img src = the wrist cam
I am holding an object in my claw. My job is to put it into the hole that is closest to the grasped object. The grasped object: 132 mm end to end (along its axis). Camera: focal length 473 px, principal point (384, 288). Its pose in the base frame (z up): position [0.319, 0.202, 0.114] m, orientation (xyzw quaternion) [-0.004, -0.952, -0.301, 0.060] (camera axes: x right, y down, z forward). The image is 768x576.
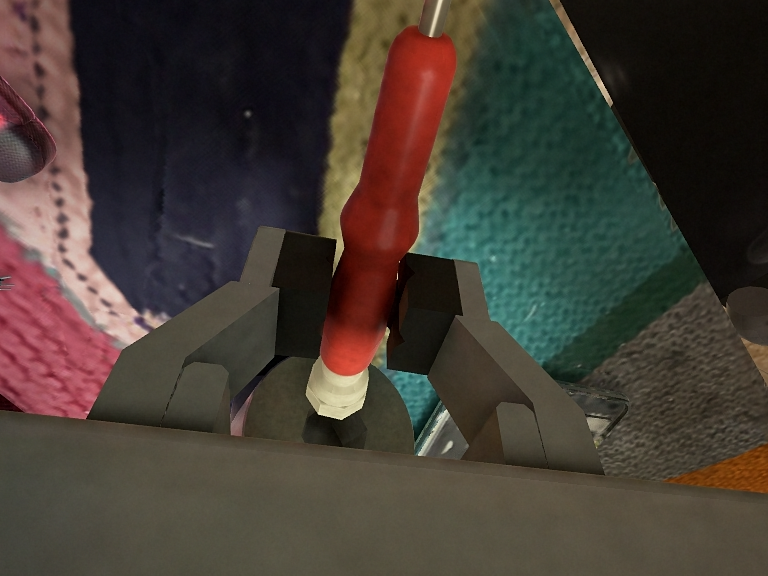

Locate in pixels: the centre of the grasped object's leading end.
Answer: (335, 392)
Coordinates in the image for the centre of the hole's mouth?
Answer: (335, 432)
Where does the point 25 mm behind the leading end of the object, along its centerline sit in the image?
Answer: (349, 339)
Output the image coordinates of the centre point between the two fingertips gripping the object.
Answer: (364, 265)
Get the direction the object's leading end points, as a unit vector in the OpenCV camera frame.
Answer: [-0.20, 0.64, 0.74]
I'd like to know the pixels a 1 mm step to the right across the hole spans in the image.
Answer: 3.5
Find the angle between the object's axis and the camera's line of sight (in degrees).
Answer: 29°
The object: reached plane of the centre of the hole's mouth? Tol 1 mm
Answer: no
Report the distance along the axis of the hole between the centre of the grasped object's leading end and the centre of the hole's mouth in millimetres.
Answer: 8 mm
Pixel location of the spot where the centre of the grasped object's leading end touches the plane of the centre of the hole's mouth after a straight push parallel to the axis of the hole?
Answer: (325, 401)
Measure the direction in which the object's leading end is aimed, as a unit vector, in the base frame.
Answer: [0.14, 0.96, -0.26]
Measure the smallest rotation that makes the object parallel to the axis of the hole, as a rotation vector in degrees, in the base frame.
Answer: [-9, -2, -13]
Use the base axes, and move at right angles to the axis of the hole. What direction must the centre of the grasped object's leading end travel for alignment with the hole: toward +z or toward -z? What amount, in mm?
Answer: +z, 7 mm
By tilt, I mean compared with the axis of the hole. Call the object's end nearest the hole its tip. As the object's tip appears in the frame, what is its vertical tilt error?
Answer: Tip tilted down
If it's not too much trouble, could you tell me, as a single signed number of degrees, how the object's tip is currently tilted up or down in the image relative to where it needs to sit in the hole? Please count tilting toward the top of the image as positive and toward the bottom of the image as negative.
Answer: -9°
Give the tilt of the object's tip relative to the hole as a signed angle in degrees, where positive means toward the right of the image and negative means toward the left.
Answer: +14°
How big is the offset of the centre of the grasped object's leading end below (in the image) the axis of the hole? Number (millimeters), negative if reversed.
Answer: -8
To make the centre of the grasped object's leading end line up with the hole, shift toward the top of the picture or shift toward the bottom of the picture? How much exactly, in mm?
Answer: down, 8 mm
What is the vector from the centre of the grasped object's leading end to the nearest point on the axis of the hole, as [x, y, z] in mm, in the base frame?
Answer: [-2.4, 4.5, 7.3]
